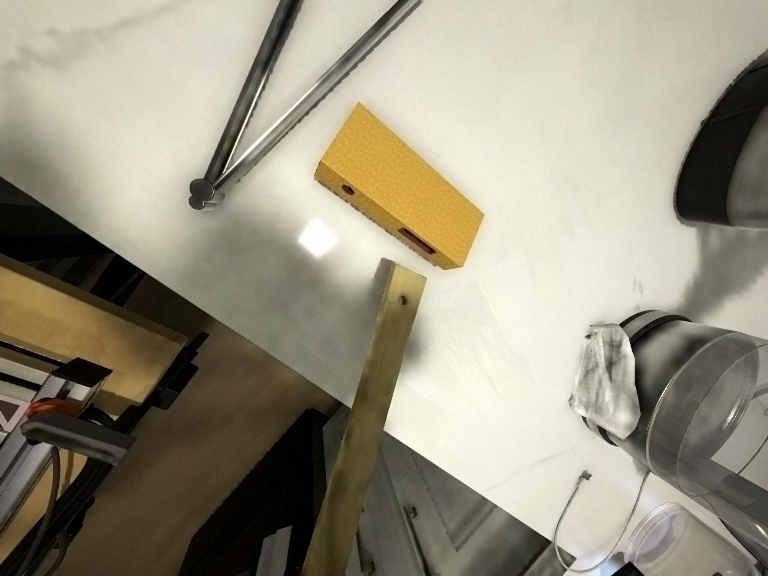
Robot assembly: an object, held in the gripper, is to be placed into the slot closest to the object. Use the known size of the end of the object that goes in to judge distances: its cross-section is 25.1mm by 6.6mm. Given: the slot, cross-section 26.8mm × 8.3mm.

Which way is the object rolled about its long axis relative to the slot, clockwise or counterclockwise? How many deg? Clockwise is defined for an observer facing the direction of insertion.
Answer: Clockwise, 1°

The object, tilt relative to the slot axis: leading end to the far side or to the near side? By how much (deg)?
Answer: Far side, 1°

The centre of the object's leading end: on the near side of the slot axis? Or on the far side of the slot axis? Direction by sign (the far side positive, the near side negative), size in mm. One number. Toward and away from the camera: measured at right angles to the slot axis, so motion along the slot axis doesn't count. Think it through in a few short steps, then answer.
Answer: Leading end at [410, 271], slot at [417, 241]
Gap along the axis ≈ 18.7 mm
Pushed straight in, it lands at [421, 246]
Its miss has a component of 3.0 px to the far side
Scale that way ≈ 0.69 px/mm
Offset = 3.0 / 0.69 = 4.3 mm
=> 4.3
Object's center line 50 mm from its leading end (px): [388, 347]
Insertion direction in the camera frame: [0.43, -0.87, 0.25]
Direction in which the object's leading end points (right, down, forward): [0.28, -0.92, 0.27]
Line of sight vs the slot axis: 63°
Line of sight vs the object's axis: 69°
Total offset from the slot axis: 5.9 mm
